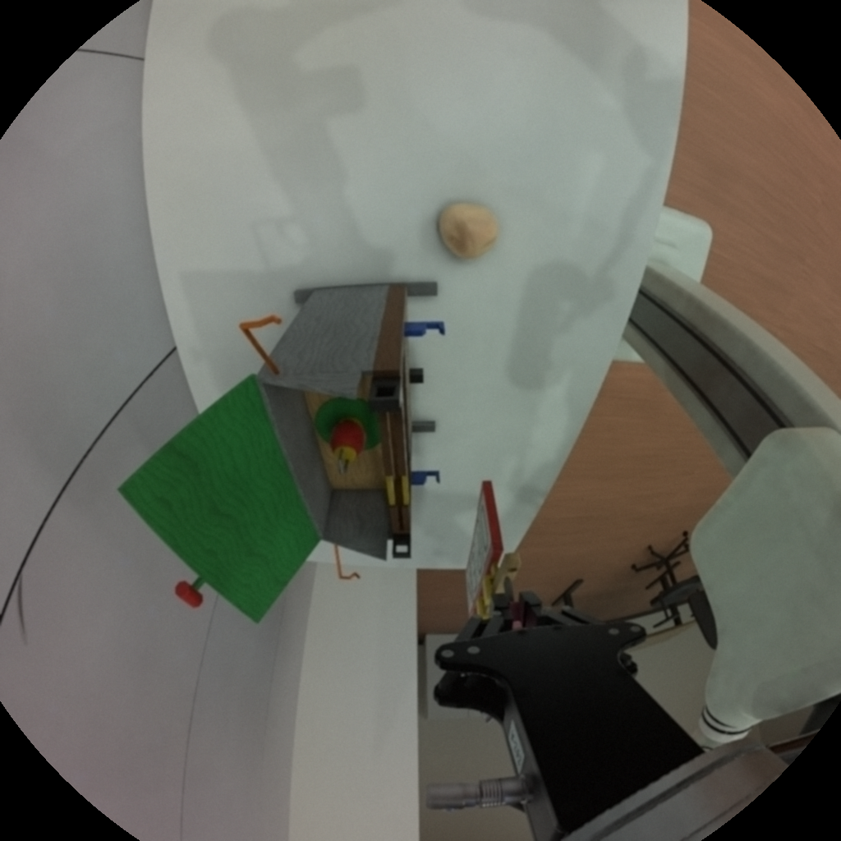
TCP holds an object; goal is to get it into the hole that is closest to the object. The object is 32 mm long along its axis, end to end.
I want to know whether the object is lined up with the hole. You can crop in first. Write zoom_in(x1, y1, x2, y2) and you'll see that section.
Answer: zoom_in(450, 530, 550, 630)
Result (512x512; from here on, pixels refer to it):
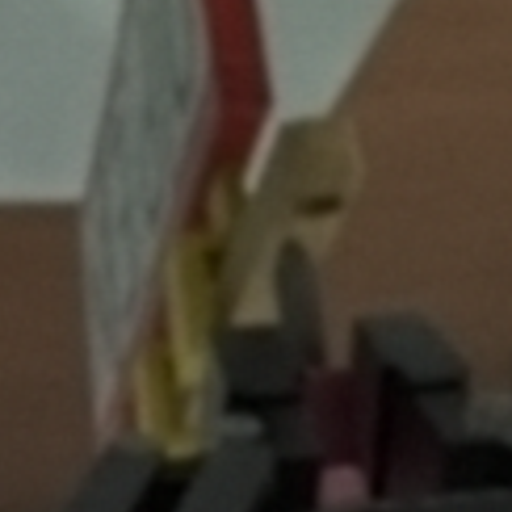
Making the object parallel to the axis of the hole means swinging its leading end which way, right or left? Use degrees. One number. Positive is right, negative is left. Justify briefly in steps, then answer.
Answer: Leading end at (290, 239)
20 mm back along its center line: (309, 393)
If it were straight, that would be at (313, 394)
The difference has a component of 4.5 px left
At about 8.88 px/mm, that's 4.5 / 8.88 = 0.5 mm
Its tail end leans asin(0.5 / 20) = 1° that way, so its leading end points right
Answer: -1
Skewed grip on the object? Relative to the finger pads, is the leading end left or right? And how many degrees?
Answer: 0°
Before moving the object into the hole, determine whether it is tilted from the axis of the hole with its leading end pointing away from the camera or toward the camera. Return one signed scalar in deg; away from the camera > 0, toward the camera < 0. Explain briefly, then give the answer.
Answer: If it were straight, the object would be seen about 68° from end-on
It's seen about 67° from end-on
Its tail end leans 68 - 67 = 1° toward the camera, so its leading end points away from the camera
Answer: 1
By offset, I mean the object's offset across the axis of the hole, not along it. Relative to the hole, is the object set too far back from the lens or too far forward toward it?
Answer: Too far forward toward the lens, 2.0 mm.
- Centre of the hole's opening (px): (315, 206)
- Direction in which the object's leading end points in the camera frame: [0.02, -0.65, 0.76]
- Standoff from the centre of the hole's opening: 4.5 mm
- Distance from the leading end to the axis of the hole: 4.1 mm
